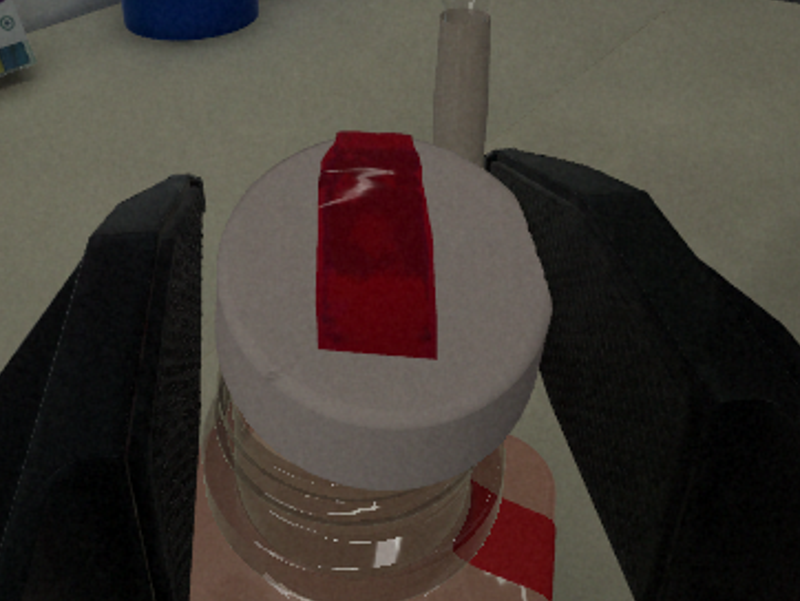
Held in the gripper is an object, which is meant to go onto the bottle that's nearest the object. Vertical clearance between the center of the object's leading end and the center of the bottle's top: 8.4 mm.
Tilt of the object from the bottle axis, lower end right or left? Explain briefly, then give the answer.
Lower end at (376, 319)
10 mm back along its center line: (381, 275)
If it were straight, that would be at (376, 254)
The difference has a component of 4.0 px right
At about 8.44 px/mm, that's 4.0 / 8.44 = 0.5 mm
Its top leans asin(0.5 / 10) = 3° that way, so its lower end points left
Final answer: left

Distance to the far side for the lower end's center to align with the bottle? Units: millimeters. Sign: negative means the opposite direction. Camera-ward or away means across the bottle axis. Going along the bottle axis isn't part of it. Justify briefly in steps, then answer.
Lower end at (376, 319), bottle at (351, 365)
Gap along the axis ≈ 8.4 mm
Pushed straight on, it lands at (376, 369)
Its miss has a component of 3.2 px to the near side
Scale that way ≈ 5.8 px/mm
Offset = 3.2 / 5.8 = 0.6 mm
Final answer: +0.6

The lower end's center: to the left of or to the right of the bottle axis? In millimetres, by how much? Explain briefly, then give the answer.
Lower end at (376, 319), bottle at (351, 365)
Gap along the axis ≈ 8.4 mm
Pushed straight on, it lands at (376, 369)
Its miss has a component of 24.9 px right
Scale that way ≈ 7.67 px/mm
Offset = 24.9 / 7.67 = 3.2 mm
Final answer: 3.2 mm right

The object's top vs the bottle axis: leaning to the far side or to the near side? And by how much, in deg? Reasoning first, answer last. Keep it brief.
If it were straight, the object would be seen about 48° from end-on
It's seen about 29° from end-on
Its top leans 48 - 29 = 19° to the near side, so its lower end points to the far side
Final answer: 19° to the near side

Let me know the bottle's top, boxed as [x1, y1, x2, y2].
[216, 278, 489, 484]

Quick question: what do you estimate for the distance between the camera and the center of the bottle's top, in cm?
11.1 cm

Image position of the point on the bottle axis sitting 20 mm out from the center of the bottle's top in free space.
(349, 240)

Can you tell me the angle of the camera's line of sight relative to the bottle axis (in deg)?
45
